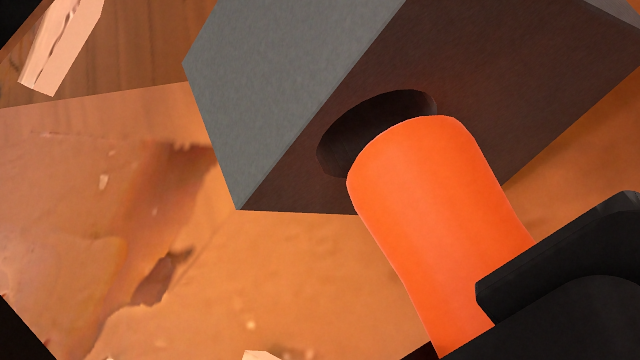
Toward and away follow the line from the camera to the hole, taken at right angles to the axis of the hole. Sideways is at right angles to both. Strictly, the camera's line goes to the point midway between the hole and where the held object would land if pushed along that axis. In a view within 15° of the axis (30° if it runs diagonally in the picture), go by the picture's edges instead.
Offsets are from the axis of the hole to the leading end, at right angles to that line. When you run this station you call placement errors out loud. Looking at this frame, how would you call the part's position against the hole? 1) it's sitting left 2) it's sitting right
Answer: 2
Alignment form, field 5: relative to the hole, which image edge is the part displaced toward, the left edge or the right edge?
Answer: Right edge
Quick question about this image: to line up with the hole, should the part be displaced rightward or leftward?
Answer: It should be displaced leftward.
